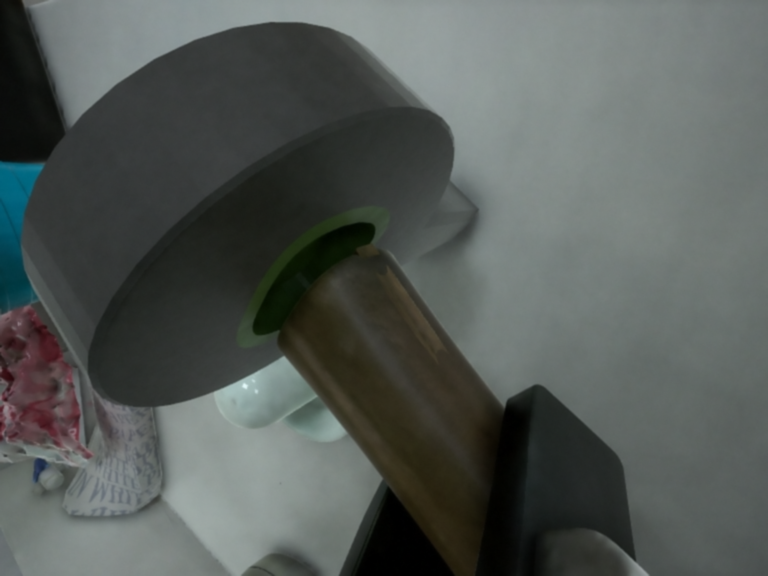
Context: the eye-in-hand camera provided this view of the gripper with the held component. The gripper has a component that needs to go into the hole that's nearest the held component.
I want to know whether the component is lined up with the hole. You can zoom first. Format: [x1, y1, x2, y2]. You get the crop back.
[210, 150, 540, 480]
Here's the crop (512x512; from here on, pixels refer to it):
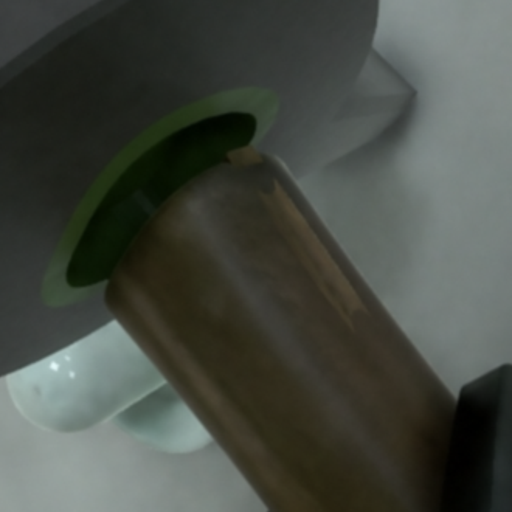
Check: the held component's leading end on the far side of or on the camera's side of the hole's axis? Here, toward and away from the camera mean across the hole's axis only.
Far side
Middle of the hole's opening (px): (163, 204)
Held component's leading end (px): (184, 223)
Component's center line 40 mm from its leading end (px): (365, 449)
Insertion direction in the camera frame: [-0.65, -0.74, 0.21]
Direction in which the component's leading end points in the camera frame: [-0.63, -0.75, 0.21]
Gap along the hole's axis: 3 mm
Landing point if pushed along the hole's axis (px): (171, 207)
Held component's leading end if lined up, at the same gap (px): (177, 221)
